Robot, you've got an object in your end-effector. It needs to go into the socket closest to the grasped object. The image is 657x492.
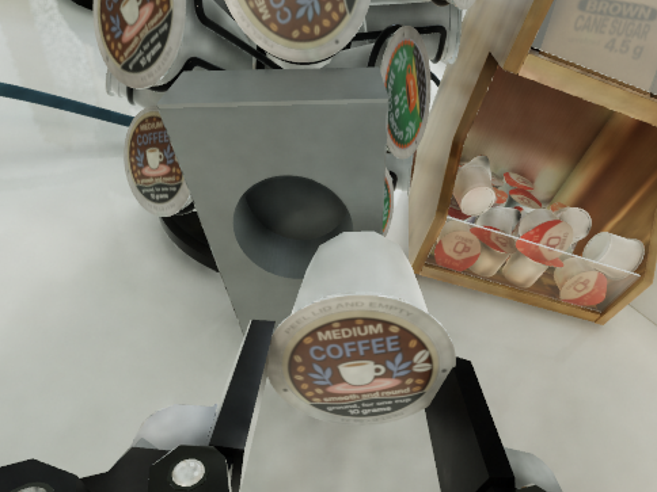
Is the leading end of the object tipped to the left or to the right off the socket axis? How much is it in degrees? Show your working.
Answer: Leading end at (359, 277)
30 mm back along its center line: (360, 333)
If it were straight, that would be at (365, 341)
The difference has a component of 6.3 px to the left
At about 3.3 px/mm, that's 6.3 / 3.3 = 1.9 mm
Its rear end leans asin(1.9 / 30) = 4° that way, so its leading end points to the right
So: Right, 4°
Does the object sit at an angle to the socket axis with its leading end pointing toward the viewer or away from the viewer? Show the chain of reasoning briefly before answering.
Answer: If it were straight, the object would be seen about 40° from end-on
It's seen about 33° from end-on
Its rear end leans 40 - 33 = 7° toward the viewer, so its leading end points away from the viewer
So: Away
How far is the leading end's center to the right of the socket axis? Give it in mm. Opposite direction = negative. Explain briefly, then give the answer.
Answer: Leading end at (359, 277), socket at (294, 233)
Gap along the axis ≈ 19.1 mm
Pushed straight in, it lands at (356, 245)
Its miss has a component of 62.3 px to the right
Scale that way ≈ 2.62 px/mm
Offset = 62.3 / 2.62 = 23.8 mm
So: 23.8
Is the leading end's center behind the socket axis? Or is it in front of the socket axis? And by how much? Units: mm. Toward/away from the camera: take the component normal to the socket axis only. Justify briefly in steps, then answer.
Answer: Leading end at (359, 277), socket at (294, 233)
Gap along the axis ≈ 19.1 mm
Pushed straight in, it lands at (356, 245)
Its miss has a component of 10.6 px away from the viewer
Scale that way ≈ 2.22 px/mm
Offset = 10.6 / 2.22 = 4.8 mm
So: Behind, 4.8 mm
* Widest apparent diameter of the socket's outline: 122 px
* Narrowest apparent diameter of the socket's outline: 101 px
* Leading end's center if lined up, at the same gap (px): (291, 265)
